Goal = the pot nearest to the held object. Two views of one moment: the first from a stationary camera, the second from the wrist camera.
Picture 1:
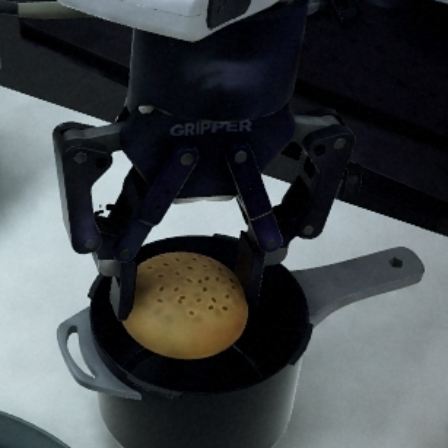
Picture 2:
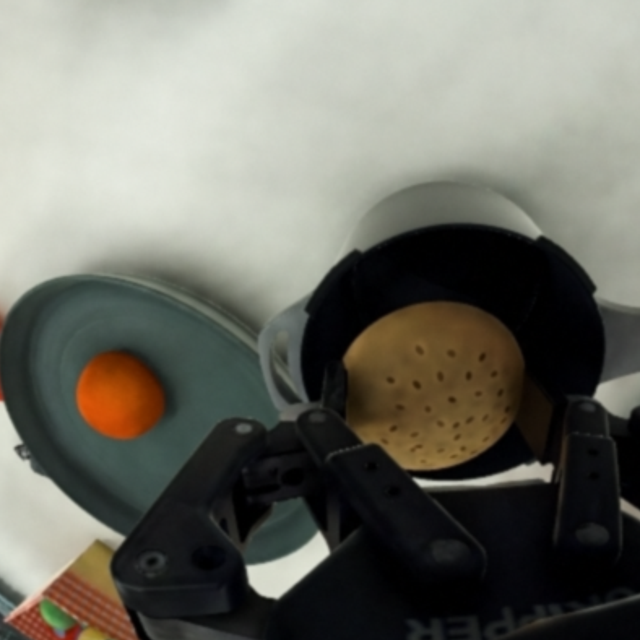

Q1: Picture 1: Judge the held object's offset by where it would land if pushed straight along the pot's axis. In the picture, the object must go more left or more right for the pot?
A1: More right
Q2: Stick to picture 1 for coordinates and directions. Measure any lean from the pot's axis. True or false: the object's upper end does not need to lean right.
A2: true
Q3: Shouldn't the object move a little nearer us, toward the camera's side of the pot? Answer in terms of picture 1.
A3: No
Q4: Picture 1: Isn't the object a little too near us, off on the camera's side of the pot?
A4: Yes
